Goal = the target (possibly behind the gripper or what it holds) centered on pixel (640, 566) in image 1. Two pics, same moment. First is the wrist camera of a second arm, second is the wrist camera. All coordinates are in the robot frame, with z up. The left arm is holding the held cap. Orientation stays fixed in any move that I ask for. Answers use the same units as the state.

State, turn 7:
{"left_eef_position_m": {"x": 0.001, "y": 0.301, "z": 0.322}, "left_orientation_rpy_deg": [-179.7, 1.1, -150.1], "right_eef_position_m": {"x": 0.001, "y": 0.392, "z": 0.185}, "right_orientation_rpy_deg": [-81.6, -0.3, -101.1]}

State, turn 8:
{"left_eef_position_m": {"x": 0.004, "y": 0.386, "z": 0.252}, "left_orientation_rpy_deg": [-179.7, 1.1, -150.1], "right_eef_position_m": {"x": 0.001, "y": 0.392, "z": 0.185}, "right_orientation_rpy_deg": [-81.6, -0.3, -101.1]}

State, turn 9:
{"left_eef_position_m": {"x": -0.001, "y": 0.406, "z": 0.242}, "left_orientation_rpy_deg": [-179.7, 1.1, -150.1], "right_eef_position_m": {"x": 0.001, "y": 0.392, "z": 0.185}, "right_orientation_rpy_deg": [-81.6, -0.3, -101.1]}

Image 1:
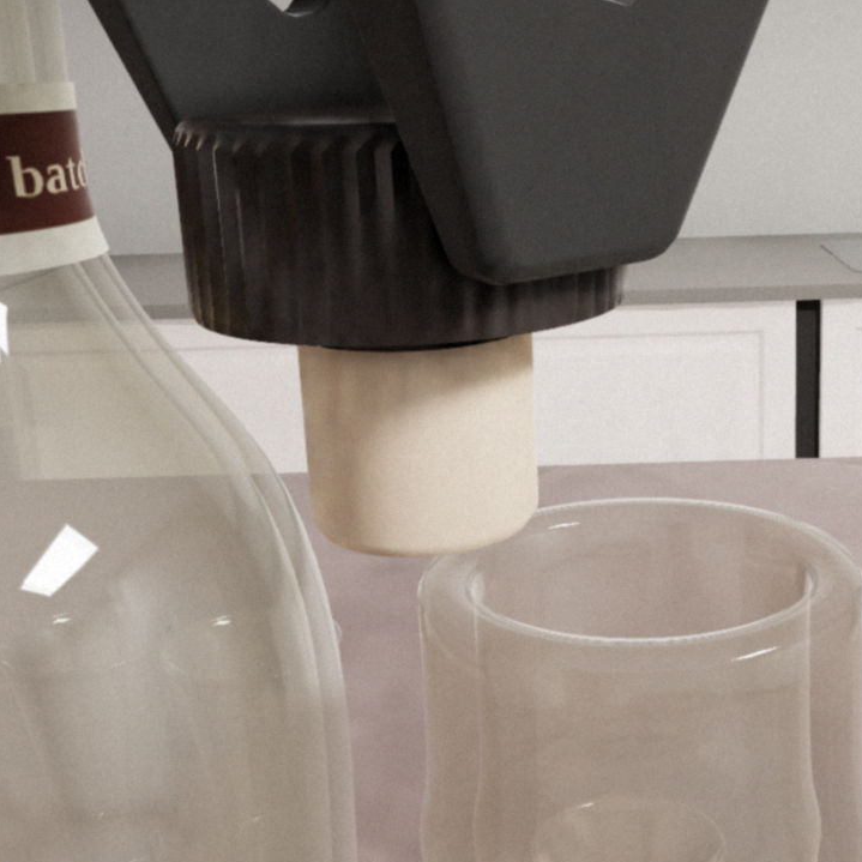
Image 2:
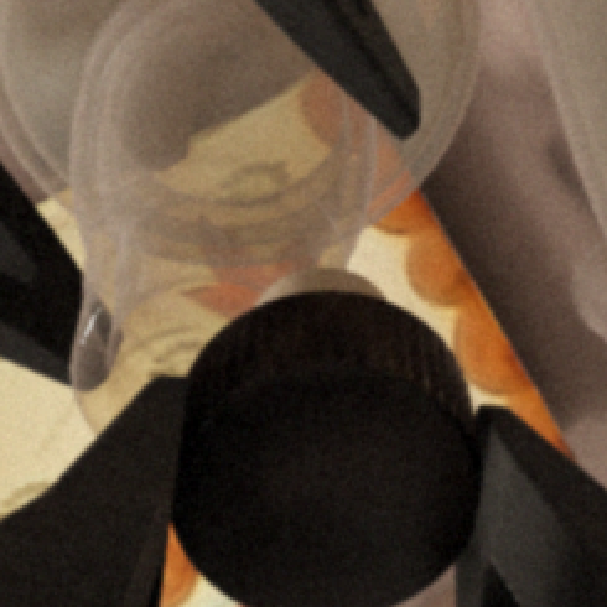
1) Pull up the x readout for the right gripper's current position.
0.001
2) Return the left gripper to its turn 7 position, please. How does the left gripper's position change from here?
{"x": 0.002, "y": -0.105, "z": 0.080}
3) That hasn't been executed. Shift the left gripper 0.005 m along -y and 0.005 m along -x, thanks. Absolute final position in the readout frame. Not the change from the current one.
{"x": -0.006, "y": 0.401, "z": 0.242}
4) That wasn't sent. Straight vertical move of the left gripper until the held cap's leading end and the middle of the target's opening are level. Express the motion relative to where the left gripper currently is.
{"x": 0.000, "y": 0.000, "z": -0.003}
